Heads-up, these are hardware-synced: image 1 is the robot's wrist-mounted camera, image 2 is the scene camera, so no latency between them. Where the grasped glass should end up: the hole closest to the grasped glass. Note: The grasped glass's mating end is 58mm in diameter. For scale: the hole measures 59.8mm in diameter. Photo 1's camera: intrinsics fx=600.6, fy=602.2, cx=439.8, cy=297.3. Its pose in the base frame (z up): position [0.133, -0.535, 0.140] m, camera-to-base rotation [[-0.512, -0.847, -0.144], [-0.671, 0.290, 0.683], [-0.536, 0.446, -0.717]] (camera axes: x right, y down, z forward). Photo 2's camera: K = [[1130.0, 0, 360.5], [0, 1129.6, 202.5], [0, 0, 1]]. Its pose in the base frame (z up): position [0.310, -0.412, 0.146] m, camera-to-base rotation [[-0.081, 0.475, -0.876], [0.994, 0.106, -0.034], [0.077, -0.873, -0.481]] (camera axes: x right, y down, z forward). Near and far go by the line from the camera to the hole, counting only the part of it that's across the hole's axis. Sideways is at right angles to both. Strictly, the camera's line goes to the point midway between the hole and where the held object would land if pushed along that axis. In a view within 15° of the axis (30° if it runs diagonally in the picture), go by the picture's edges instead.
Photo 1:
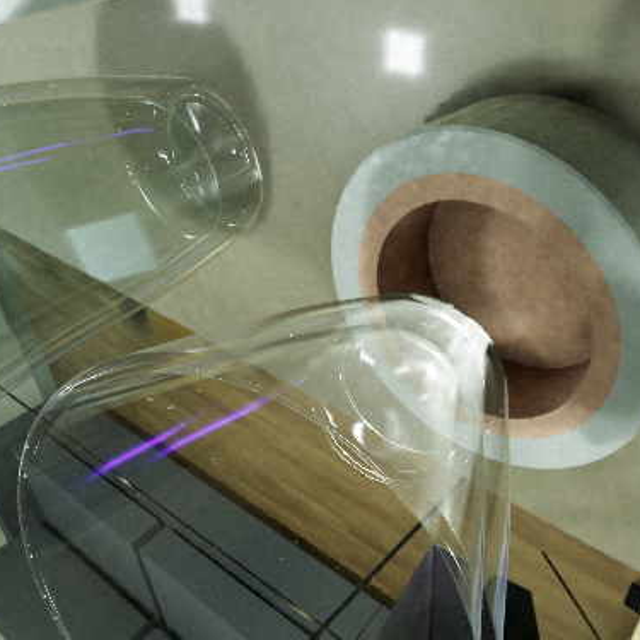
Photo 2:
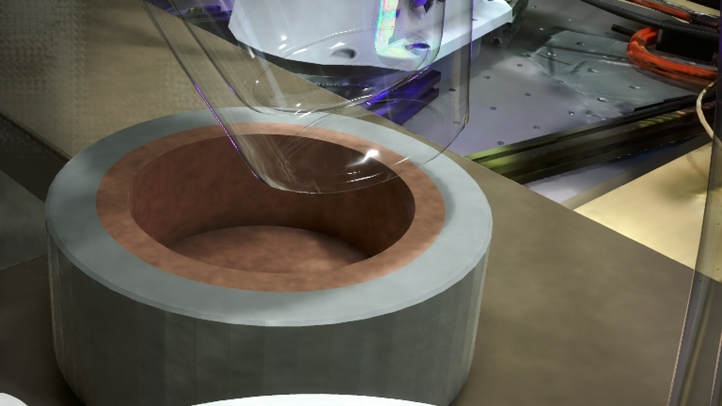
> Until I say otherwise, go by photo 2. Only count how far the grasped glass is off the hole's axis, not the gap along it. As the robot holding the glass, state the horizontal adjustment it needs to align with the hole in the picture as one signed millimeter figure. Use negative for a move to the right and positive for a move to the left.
+17.4 mm
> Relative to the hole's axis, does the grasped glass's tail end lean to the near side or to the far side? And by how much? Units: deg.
0°
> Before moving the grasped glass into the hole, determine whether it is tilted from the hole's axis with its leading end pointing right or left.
Right
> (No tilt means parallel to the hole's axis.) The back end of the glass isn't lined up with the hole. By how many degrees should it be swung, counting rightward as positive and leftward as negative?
+18°
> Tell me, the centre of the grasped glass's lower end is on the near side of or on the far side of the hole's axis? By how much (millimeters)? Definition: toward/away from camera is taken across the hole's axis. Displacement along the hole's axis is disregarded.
Far side, 5.1 mm
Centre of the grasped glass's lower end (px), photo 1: (417, 378)
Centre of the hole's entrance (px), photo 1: (474, 317)
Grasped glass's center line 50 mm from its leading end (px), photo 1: (317, 500)
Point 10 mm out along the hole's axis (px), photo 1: (453, 337)
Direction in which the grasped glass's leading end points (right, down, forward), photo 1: [0.32, -0.31, 0.90]
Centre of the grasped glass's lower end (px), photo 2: (360, 141)
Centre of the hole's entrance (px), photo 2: (273, 196)
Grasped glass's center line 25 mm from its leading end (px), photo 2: (330, 31)
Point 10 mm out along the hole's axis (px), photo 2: (275, 153)
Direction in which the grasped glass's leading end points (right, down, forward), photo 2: [0.23, 0.85, 0.47]
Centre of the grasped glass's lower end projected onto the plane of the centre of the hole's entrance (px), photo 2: (356, 189)
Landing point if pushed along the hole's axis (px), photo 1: (441, 355)
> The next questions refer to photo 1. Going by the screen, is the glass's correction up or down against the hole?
The correction is up on the screen.
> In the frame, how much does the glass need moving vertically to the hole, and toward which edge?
1.2 mm, toward the top edge
